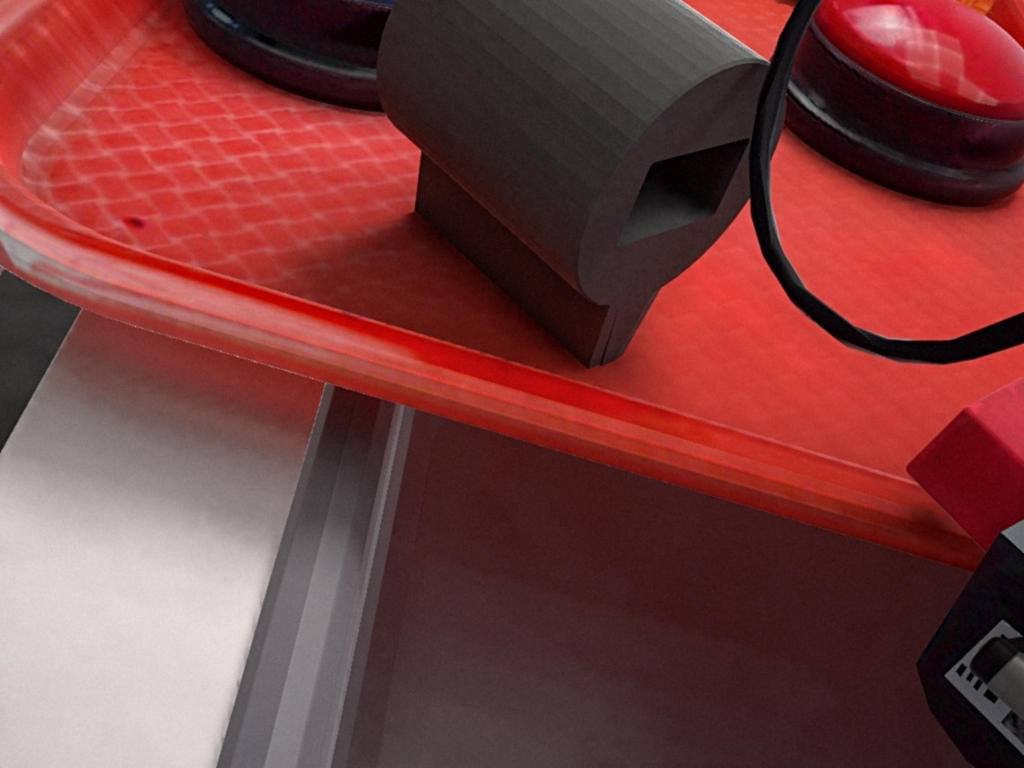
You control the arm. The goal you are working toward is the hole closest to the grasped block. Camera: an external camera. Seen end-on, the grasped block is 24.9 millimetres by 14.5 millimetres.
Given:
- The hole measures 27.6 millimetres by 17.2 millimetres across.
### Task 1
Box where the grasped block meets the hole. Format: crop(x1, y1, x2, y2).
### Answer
crop(454, 0, 1024, 570)
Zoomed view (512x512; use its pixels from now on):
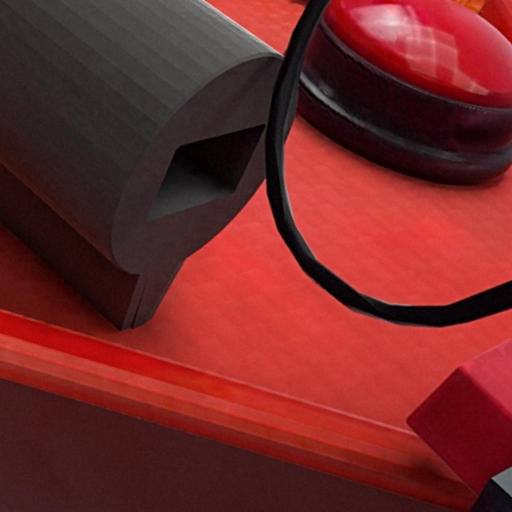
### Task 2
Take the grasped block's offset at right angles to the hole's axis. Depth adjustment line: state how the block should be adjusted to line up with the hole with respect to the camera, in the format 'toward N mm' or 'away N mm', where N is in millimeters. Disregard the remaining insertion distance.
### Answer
toward 3.0 mm
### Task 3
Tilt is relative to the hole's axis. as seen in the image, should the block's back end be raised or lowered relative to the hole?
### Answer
it should be raised.
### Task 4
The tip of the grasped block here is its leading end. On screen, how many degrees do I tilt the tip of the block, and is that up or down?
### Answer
6°, down
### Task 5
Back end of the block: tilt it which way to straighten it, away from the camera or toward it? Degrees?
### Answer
Toward the camera, 4°
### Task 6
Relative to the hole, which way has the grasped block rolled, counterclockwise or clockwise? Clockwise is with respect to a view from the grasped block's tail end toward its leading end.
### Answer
Clockwise
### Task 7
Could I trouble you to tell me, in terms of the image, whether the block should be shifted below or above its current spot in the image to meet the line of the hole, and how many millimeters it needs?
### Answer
Above, 0.8 mm
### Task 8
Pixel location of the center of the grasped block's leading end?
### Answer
(458, 377)
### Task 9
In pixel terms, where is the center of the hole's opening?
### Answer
(207, 171)
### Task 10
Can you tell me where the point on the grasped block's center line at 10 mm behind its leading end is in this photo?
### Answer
(502, 420)
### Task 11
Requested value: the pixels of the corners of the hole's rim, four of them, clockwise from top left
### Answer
(177, 146), (267, 122), (233, 193), (145, 222)
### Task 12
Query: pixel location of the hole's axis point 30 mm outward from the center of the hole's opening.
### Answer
(324, 264)
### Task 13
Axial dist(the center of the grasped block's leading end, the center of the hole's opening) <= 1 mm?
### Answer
No
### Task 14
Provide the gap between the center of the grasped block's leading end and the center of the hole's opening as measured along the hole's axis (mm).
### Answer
60.3 mm
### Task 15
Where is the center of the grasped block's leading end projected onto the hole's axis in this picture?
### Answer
(458, 372)
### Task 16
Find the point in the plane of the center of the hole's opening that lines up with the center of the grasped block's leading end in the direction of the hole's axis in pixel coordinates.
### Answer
(210, 179)
